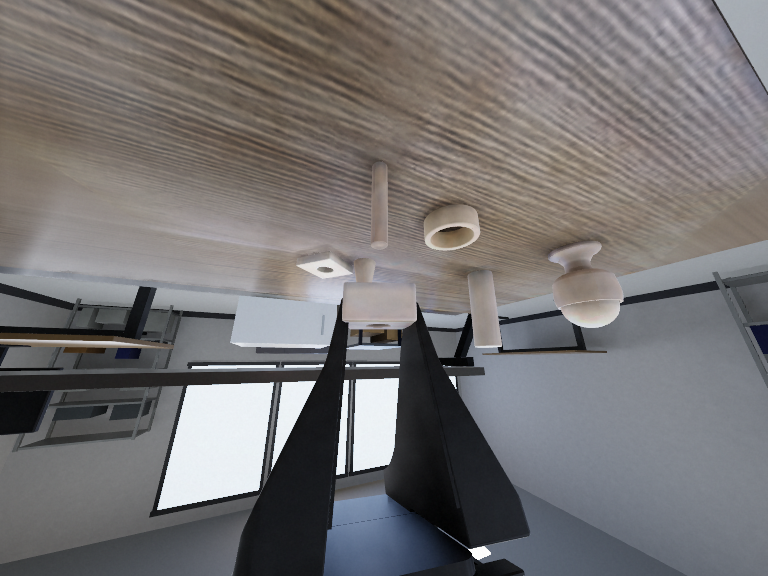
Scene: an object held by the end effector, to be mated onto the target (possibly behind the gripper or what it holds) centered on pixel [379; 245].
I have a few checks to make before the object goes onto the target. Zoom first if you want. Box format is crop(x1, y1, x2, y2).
crop(310, 190, 460, 340)
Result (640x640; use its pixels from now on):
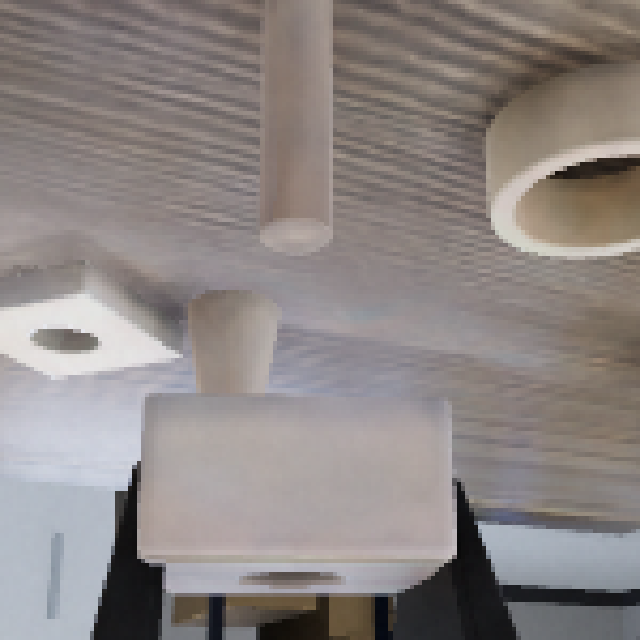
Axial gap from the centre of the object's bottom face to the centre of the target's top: 24.3 mm

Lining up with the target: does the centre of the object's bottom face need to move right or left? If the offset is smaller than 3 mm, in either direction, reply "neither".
neither
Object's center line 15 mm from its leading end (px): [294, 571]
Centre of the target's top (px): [295, 238]

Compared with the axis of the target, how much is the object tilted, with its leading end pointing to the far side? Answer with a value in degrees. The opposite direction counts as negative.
-1

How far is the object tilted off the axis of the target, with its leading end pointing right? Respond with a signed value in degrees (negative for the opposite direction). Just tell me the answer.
0

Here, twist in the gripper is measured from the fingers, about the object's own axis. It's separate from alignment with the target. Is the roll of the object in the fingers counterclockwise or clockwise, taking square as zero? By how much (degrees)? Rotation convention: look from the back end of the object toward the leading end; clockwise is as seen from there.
Counterclockwise, 10°
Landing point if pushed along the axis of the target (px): [294, 236]
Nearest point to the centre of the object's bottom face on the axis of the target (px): [294, 435]
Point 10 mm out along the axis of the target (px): [295, 316]

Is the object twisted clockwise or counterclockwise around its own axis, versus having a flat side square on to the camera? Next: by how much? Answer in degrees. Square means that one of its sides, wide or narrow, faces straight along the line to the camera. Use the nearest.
Clockwise, 2°
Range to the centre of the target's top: 11.6 cm
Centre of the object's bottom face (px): [293, 434]
